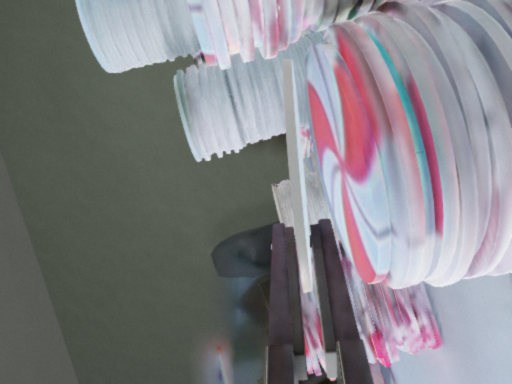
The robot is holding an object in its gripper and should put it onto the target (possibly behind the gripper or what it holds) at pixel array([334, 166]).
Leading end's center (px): (302, 176)
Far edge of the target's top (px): (317, 170)
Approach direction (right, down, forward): [0.97, -0.24, 0.00]
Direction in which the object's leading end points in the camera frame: [0.99, -0.09, -0.13]
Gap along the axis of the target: 13 mm
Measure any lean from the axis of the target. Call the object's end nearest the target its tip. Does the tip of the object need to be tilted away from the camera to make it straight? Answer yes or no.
yes
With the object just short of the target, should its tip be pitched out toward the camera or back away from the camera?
Back away from the camera
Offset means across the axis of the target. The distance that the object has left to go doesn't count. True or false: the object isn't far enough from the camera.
False
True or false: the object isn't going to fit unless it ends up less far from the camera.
True
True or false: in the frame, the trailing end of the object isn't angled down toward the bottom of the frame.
True
